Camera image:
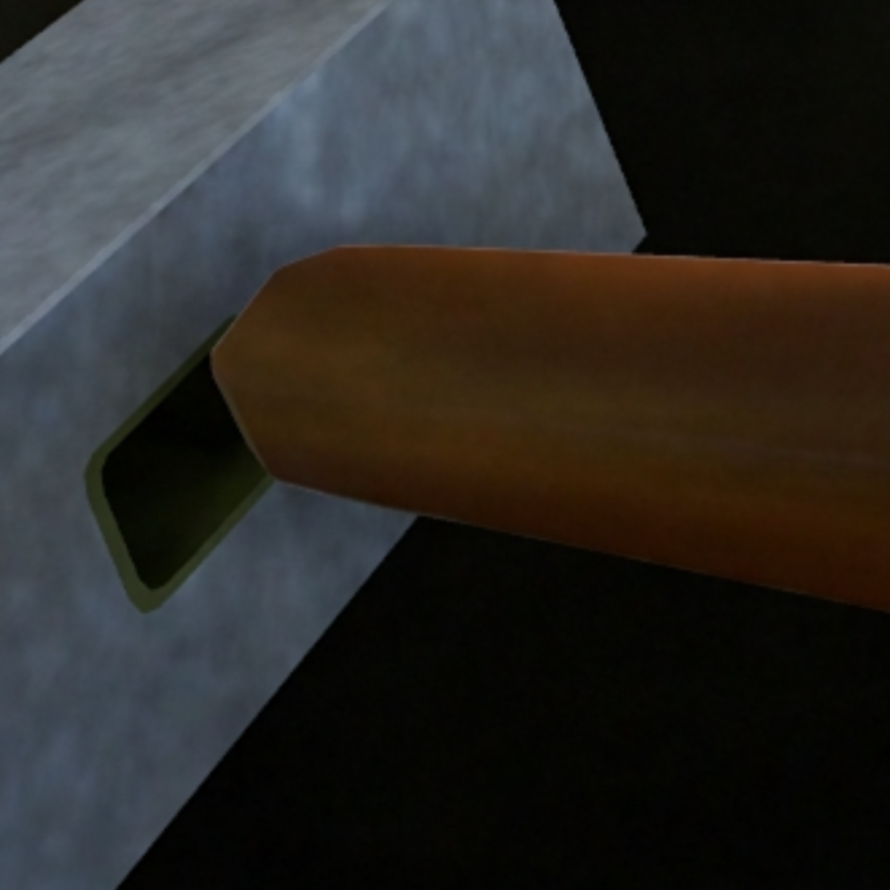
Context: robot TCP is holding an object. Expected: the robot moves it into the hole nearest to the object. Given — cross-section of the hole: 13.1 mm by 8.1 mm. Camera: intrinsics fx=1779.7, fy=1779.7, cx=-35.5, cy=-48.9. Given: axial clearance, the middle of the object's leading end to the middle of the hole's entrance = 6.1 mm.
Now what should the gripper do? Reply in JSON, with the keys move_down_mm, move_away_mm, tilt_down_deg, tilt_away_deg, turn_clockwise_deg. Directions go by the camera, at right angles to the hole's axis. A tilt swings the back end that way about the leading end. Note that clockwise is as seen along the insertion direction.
{"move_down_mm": 5.6, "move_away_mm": 2.5, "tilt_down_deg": -1, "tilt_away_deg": -1, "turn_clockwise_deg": 6}
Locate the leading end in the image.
[259, 354]
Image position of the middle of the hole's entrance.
[196, 458]
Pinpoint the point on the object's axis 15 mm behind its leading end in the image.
[519, 386]
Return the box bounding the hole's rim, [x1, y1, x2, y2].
[102, 336, 282, 589]
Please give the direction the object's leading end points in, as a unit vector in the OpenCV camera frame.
[-0.62, 0.08, 0.78]
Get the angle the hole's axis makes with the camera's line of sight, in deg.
46
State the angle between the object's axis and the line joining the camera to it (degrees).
48
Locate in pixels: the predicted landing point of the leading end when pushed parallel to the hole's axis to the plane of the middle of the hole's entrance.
[174, 344]
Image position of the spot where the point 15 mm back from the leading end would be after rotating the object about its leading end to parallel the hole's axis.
[515, 381]
